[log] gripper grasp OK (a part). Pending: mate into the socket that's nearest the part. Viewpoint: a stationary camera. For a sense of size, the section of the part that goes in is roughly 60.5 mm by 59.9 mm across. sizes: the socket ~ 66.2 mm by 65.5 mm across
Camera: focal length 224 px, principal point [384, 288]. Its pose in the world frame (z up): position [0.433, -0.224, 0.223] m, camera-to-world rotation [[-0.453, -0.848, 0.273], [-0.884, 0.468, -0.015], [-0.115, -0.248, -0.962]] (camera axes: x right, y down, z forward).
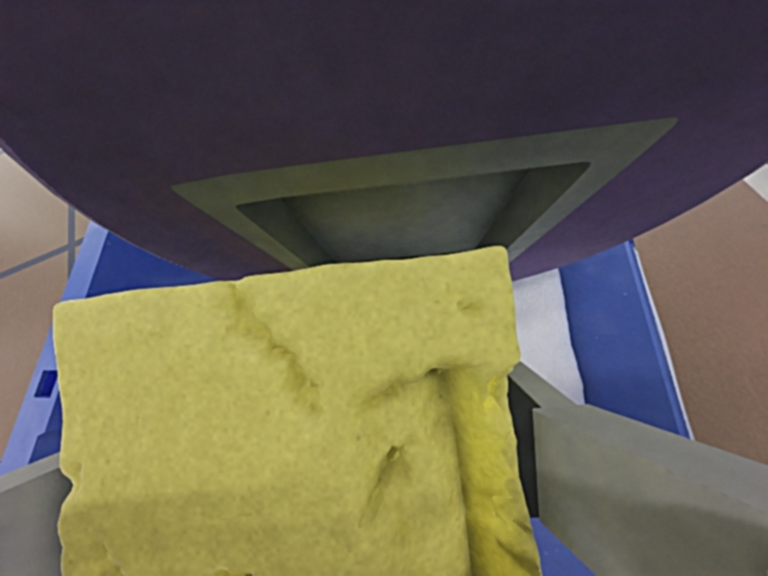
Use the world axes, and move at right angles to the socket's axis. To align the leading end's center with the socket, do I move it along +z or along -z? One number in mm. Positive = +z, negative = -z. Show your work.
Move right ≈ 20.8 mm, along [-0.40, -0.90, -0.15]
Move to the far side ≈ 10.7 mm, along [0.06, 0.14, -0.99]
z: 20.8 × -0.15 + 10.7 × -0.99 = -13.7 mm
Answer: -13.7

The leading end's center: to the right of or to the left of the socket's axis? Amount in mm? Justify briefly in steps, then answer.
Leading end at [332, 284], socket at [404, 255]
Gap along the axis ≈ 11.7 mm
Pushed straight in, it lands at [332, 242]
Its miss has a component of 70.5 px left
Scale that way ≈ 3.39 px/mm
Offset = 70.5 / 3.39 = 20.8 mm
Answer: 20.8 mm left

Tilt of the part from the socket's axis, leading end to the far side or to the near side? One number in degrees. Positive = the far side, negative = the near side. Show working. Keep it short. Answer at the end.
Leading end at [332, 284]
50 mm back along its center line: [355, 486]
If it were straight, that would be at [332, 525]
The difference has a component of 31.2 px to the far side
At about 3.1 px/mm, that's 31.2 / 3.1 = 10.1 mm
Its rear end leans asin(10.1 / 50) = 12° that way, so its leading end points to the near side
Answer: -12

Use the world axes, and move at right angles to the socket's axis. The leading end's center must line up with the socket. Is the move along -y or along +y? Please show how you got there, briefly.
Move right ≈ 20.8 mm, along [-0.40, -0.90, -0.15]
Move to the far side ≈ 10.7 mm, along [0.06, 0.14, -0.99]
y: 20.8 × -0.9 + 10.7 × 0.14 = -17.2 mm
Answer: -y

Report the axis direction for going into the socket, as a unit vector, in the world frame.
[0.91, -0.41, 0.00]

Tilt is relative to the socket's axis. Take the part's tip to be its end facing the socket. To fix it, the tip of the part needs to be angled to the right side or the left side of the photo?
It needs to be angled to the right side.

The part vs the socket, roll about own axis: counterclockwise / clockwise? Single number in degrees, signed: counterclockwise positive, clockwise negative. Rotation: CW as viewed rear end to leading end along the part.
-2

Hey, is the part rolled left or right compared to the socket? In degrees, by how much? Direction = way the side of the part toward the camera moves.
2 degrees right

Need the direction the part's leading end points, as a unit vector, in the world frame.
[0.91, -0.36, 0.21]

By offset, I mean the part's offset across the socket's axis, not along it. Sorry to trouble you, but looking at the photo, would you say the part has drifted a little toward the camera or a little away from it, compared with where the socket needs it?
toward

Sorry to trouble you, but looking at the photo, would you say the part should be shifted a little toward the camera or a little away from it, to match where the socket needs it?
away

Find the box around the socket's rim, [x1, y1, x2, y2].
[229, 158, 599, 288]

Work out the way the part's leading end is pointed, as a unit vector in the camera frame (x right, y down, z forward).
[-0.12, -0.99, 0.05]

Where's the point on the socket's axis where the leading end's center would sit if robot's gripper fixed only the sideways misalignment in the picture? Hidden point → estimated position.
[407, 290]
